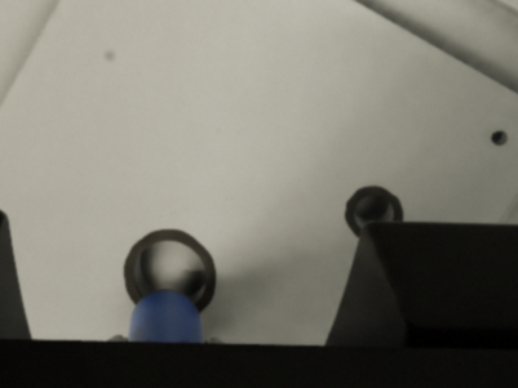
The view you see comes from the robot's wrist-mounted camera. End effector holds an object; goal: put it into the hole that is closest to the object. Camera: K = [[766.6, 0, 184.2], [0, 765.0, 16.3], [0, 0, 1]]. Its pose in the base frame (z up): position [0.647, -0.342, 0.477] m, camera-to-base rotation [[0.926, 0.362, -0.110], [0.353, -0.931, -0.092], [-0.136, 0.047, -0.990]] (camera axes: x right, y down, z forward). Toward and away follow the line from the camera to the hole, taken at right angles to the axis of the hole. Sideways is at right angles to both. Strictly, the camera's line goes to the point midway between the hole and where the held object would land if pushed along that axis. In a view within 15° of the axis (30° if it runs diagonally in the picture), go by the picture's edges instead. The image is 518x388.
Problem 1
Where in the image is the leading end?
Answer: [165, 324]
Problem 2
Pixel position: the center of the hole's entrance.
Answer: [169, 276]
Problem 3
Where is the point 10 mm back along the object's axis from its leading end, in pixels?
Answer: [165, 339]
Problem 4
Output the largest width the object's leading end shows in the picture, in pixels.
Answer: 73 px
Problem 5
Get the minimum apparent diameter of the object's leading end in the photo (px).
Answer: 71 px
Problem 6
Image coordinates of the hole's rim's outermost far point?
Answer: [157, 310]
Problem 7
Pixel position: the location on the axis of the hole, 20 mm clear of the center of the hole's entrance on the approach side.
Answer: [154, 313]
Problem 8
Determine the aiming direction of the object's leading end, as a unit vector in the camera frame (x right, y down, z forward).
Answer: [-0.02, 0.07, 1.00]
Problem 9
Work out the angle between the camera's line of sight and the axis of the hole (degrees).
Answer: 23 deg
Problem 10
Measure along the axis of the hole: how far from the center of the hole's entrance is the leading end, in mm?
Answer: 5 mm
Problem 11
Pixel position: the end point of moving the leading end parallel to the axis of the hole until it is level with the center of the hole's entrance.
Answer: [169, 314]
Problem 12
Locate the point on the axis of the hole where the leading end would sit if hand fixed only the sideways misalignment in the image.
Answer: [166, 285]
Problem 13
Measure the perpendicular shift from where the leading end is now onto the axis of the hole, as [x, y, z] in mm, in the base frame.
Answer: [-3.1, 8.5, 0.0]
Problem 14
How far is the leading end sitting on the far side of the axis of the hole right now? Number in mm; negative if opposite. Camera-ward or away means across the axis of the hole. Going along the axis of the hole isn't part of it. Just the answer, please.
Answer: 8
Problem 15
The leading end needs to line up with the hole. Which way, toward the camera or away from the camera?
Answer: toward
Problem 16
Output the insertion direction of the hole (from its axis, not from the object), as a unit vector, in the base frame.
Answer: [0.00, 0.00, -1.00]
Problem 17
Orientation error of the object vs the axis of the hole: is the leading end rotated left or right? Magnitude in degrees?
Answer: left, 6 deg
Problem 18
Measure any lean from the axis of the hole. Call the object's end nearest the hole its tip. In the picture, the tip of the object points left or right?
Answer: left
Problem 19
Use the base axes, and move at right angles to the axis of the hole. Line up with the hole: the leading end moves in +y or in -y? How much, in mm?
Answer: +y, 8 mm
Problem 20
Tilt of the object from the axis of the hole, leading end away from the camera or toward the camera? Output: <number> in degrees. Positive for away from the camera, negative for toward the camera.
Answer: 10
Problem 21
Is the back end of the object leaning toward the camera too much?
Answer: Yes
